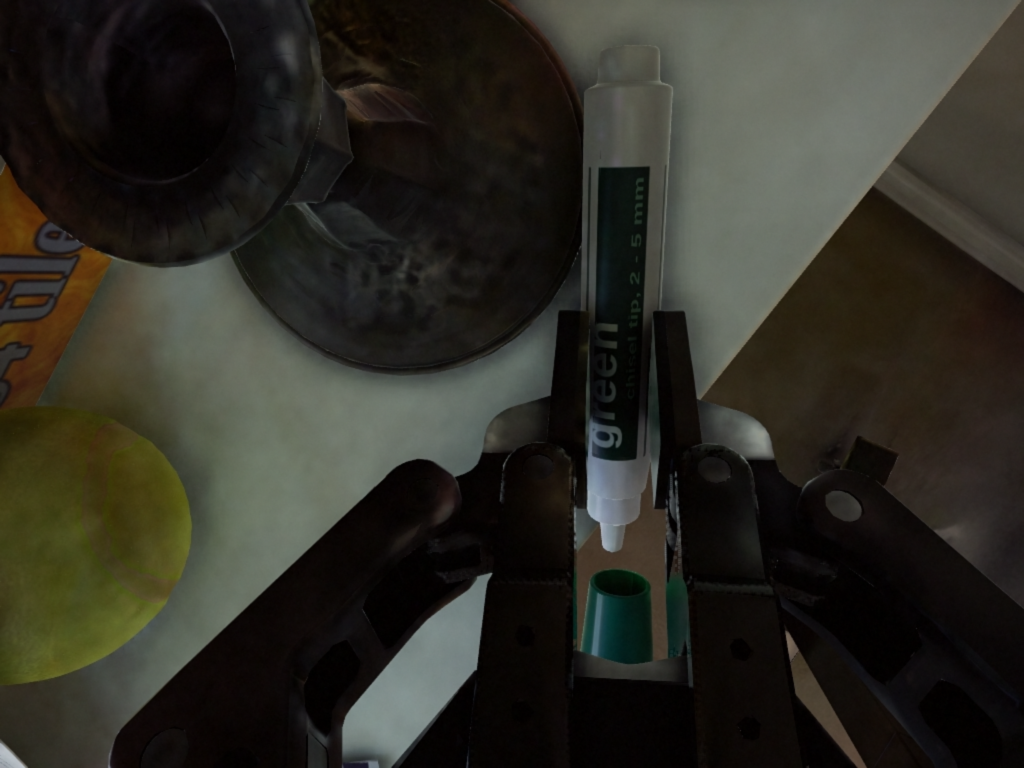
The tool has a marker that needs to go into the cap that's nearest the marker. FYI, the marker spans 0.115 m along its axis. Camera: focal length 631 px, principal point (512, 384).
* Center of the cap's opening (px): (620, 582)
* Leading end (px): (612, 552)
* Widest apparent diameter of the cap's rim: 53 px
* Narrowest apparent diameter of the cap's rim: 25 px
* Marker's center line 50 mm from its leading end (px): (618, 369)
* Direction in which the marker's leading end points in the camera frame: [0.03, 0.93, 0.36]
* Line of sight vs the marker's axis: 54°
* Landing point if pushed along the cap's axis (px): (611, 572)
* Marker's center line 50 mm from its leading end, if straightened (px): (621, 359)
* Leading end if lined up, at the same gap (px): (621, 562)
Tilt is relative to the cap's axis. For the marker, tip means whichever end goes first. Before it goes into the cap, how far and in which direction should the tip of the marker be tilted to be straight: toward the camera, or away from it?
11° toward the camera
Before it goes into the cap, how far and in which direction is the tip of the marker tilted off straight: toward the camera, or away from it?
11° away from the camera
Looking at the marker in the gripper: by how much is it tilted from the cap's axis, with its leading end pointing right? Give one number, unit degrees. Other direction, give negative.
0
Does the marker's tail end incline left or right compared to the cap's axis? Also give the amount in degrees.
0°
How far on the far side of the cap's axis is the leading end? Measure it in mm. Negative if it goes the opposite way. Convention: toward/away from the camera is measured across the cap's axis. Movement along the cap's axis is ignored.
5.0
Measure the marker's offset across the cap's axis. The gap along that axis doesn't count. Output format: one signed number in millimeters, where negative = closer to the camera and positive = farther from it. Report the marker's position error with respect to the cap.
5.0
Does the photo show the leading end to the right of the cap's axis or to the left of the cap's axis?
Left
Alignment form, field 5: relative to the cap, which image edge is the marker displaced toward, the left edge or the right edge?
Left edge
